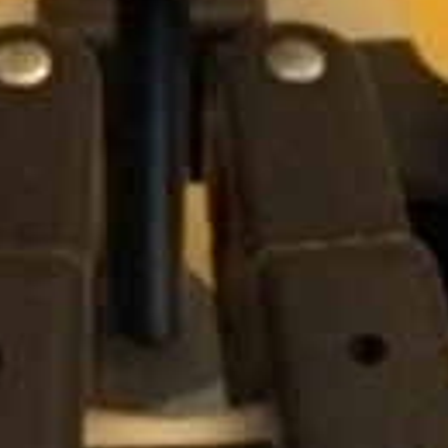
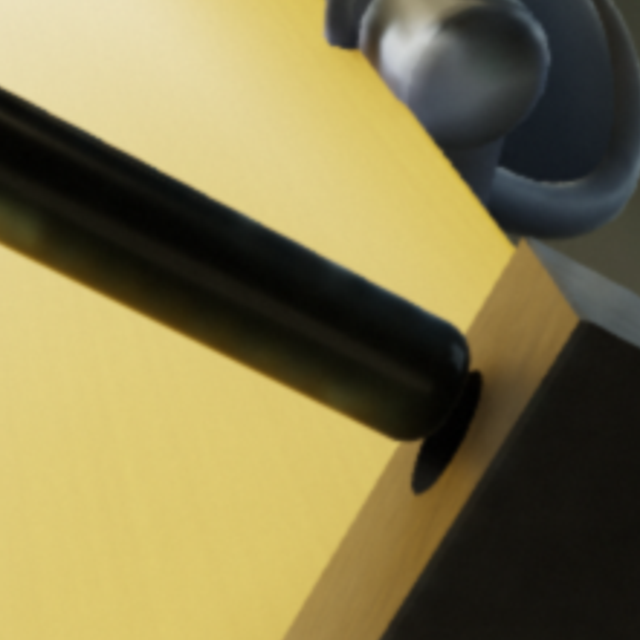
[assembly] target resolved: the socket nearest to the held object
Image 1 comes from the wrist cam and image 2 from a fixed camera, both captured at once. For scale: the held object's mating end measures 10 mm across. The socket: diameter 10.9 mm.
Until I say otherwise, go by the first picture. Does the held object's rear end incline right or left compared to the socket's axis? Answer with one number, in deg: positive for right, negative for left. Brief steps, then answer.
Leading end at (145, 327)
30 mm back along its center line: (143, 130)
If it were straight, that would be at (144, 129)
The difference has a component of 1.0 px left
At about 8.71 px/mm, that's 1.0 / 8.71 = 0.1 mm
Its rear end leans asin(0.1 / 30) = 0° that way
=> 0

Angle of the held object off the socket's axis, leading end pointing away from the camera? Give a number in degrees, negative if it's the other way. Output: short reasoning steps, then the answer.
If it were straight, the held object would be seen about 50° from end-on
It's seen about 50° from end-on
Its rear end leans 50 - 50 = 0°
=> 0

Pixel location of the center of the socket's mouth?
(142, 319)

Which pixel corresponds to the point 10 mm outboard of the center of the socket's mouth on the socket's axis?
(141, 259)

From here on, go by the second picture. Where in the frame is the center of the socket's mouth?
(446, 431)

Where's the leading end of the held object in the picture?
(451, 396)

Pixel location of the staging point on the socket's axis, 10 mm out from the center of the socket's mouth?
(333, 375)

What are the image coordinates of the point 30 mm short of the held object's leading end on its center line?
(90, 212)

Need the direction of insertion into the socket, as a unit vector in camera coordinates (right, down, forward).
[0.88, 0.44, 0.19]

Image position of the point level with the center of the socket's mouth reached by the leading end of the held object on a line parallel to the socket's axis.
(467, 404)

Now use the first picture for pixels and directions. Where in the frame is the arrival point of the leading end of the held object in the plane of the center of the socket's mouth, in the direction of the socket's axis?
(145, 335)

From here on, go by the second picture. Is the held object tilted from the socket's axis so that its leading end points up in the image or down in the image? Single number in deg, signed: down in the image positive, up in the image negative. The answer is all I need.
0
